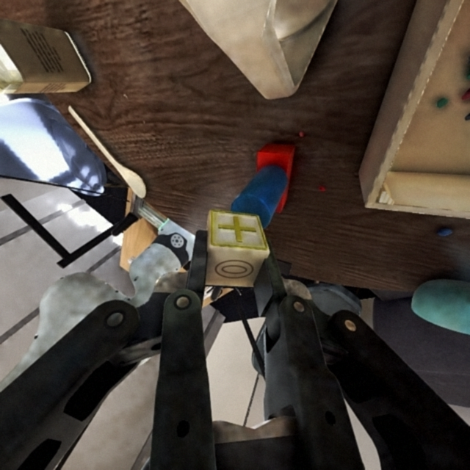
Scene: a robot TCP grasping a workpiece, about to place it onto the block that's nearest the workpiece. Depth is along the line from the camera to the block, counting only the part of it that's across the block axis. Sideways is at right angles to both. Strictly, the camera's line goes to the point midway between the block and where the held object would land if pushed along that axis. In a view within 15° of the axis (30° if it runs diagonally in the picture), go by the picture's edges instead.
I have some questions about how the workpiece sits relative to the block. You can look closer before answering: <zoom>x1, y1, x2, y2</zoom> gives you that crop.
<zoom>170, 180, 320, 330</zoom>
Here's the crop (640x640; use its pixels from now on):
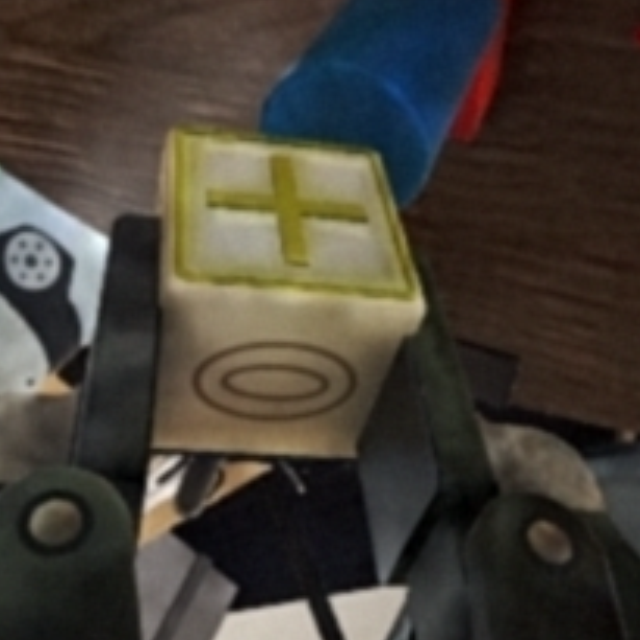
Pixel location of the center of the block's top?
(339, 150)
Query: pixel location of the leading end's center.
(256, 219)
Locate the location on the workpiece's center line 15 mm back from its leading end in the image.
(261, 291)
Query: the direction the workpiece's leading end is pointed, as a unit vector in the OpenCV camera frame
[-0.07, -0.65, 0.76]
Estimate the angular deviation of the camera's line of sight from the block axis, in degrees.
39
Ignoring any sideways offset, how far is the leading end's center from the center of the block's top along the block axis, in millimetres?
21.5 mm
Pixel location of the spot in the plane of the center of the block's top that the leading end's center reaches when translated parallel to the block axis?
(310, 142)
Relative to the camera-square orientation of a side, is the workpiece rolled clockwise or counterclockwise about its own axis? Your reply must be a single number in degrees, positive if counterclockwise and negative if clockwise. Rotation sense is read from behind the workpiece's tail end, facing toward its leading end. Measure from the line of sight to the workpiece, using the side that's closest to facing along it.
-14
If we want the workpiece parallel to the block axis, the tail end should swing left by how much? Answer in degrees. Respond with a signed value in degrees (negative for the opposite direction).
24
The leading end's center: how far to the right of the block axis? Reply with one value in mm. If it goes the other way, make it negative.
-4.6
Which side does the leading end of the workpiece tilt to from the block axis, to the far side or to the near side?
far side
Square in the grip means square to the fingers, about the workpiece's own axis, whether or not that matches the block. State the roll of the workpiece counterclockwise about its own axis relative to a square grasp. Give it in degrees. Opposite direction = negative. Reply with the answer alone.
0
